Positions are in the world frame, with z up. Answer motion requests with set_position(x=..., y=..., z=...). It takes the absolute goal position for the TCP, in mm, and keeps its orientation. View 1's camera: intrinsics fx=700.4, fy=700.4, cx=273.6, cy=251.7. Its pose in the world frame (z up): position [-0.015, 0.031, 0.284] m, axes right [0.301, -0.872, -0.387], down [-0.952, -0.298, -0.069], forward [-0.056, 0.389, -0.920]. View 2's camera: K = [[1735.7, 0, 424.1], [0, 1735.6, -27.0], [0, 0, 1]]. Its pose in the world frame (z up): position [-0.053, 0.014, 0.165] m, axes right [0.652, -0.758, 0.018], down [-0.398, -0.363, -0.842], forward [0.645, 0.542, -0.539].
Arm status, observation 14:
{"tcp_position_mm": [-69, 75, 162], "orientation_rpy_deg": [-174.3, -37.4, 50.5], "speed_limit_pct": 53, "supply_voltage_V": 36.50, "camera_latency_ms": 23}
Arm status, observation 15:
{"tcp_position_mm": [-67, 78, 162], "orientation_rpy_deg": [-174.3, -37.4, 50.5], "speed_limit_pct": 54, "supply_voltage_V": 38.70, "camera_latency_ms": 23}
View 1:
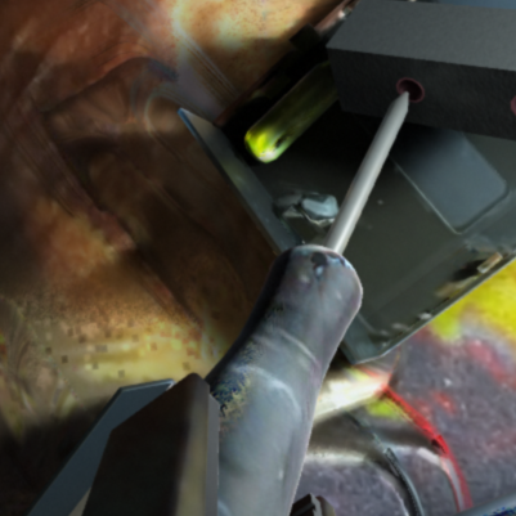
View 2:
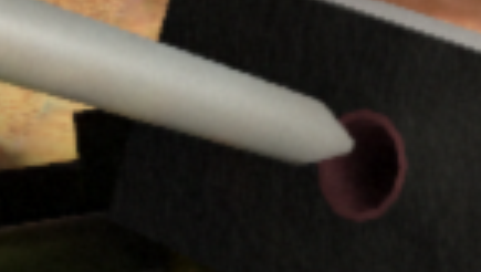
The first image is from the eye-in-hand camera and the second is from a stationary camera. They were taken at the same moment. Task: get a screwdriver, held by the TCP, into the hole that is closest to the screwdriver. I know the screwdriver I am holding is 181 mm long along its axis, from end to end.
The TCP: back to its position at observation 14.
set_position(x=-69, y=75, z=162)
